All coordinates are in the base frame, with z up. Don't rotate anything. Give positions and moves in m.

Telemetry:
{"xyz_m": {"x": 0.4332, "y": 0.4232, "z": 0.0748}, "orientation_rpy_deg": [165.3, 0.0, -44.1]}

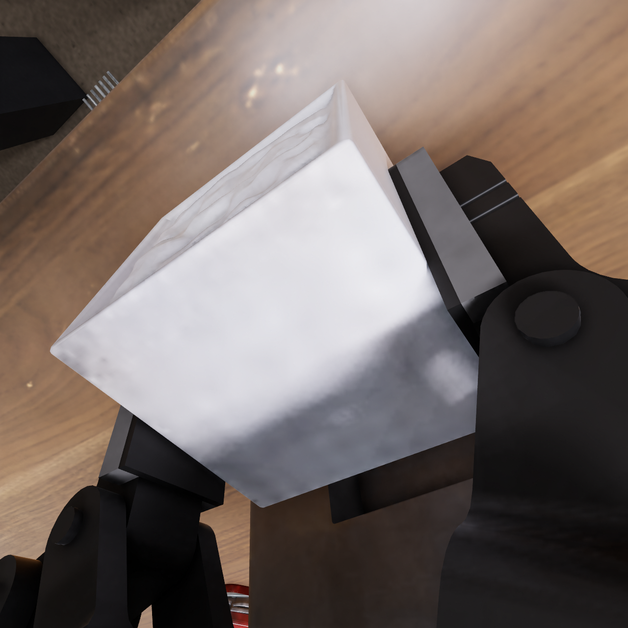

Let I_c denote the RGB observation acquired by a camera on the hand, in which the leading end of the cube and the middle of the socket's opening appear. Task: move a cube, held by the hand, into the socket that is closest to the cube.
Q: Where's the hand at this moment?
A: {"x": 0.4332, "y": 0.4232, "z": 0.0748}
